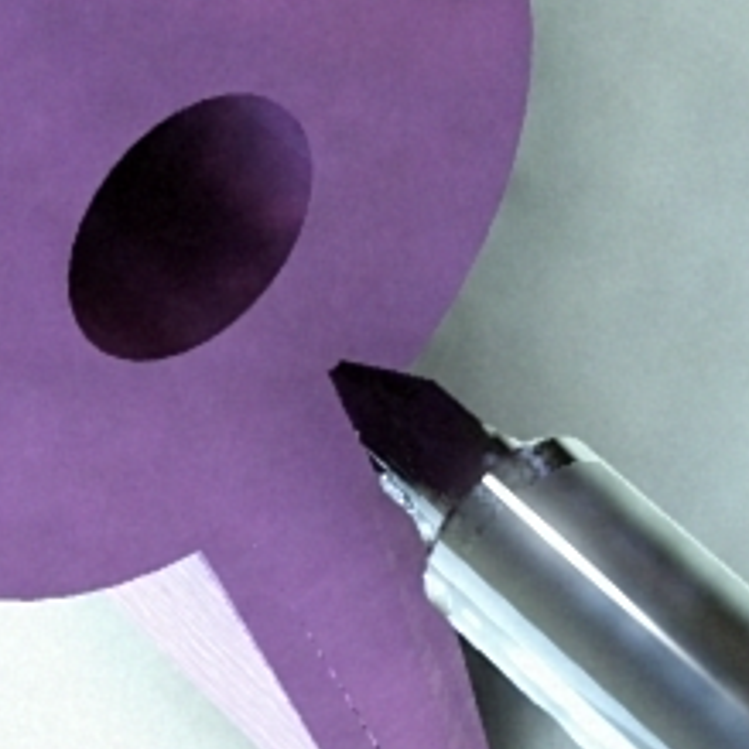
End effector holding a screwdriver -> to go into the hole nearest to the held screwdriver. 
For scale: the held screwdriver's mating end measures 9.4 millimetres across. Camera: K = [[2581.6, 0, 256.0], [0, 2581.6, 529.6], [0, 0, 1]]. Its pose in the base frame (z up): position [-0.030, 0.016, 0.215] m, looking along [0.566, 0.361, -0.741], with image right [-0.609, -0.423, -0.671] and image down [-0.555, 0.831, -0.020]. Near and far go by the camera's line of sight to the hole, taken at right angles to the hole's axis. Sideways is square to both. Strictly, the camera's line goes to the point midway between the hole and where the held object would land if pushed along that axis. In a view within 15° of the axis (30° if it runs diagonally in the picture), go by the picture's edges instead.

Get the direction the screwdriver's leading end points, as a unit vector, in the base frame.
[1.00, -0.06, 0.06]
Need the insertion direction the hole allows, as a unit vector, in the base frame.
[1.00, 0.00, 0.00]
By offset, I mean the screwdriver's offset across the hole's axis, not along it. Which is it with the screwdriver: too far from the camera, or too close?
Too far from the camera, 7 mm.
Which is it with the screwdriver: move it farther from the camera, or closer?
Move it closer to the camera, 7 mm.
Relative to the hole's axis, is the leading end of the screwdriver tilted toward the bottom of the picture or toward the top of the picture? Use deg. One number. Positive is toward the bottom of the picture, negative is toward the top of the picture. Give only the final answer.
-2
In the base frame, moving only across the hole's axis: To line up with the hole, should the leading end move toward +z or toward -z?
+z
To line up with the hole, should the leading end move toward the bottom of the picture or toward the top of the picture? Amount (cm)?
0.1 cm up
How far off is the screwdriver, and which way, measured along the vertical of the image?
1 mm toward the bottom
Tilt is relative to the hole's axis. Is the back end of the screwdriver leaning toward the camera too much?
No
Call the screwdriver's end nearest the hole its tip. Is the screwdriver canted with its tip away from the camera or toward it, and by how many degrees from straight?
Tip toward the camera, 5°
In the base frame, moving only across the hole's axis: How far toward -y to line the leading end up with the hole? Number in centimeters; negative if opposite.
+0.3
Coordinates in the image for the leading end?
(336, 370)
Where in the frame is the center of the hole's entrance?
(193, 231)
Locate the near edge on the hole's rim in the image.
(114, 164)
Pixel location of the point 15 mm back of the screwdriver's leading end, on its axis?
(563, 574)
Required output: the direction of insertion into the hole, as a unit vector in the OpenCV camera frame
[-0.61, -0.56, 0.57]
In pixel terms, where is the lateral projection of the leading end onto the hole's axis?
(276, 299)
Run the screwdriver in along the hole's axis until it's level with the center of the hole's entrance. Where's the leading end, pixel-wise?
(255, 303)
